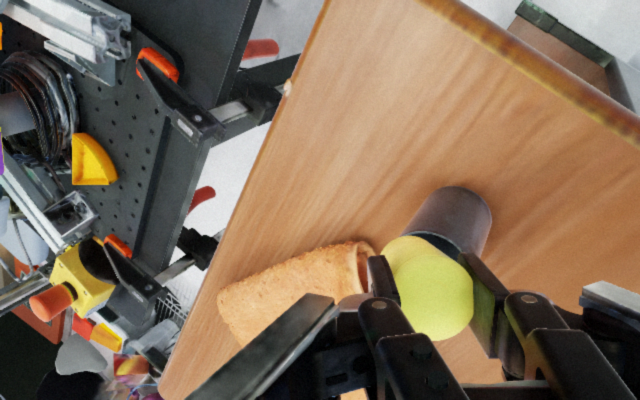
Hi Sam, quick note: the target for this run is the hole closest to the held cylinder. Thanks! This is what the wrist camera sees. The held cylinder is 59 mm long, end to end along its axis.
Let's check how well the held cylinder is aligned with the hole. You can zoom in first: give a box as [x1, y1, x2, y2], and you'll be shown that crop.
[270, 110, 550, 390]
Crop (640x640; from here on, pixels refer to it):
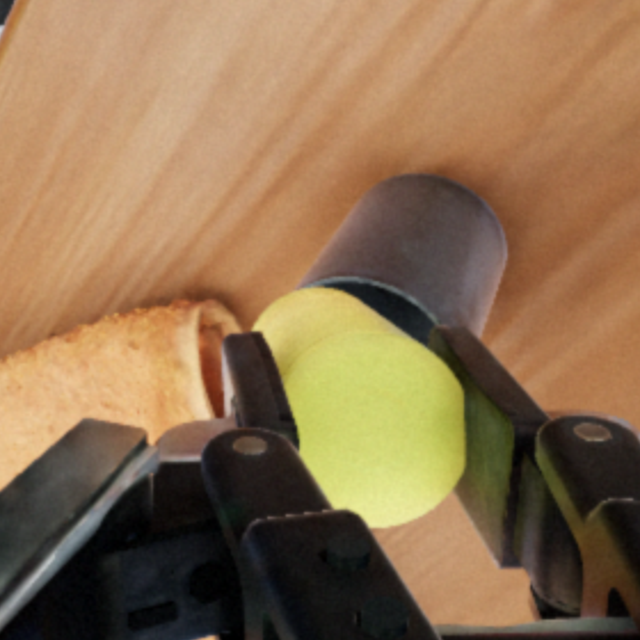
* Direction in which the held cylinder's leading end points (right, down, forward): [0.07, -0.03, 1.00]

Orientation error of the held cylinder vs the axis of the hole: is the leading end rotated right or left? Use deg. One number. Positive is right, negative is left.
-13

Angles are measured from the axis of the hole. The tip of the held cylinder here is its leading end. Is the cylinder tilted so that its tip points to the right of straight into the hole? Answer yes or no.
no

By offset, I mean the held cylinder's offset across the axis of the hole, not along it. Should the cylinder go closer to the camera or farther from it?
Farther

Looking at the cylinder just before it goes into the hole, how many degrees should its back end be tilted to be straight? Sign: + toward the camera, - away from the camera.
-32°

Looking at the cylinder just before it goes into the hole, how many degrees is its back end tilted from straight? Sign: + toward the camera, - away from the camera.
+32°
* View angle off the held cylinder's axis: 13°
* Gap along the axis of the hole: 18.5 mm
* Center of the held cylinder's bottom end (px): [317, 357]
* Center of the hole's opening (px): [362, 362]
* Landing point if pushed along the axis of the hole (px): [343, 313]

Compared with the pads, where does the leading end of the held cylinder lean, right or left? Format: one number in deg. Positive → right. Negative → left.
2
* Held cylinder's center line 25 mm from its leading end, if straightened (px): [276, 426]
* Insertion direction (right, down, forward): [0.48, -0.41, 0.78]
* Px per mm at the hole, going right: 4.6
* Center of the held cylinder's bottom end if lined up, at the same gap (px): [337, 408]

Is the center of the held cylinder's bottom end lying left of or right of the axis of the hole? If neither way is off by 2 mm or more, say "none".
Left
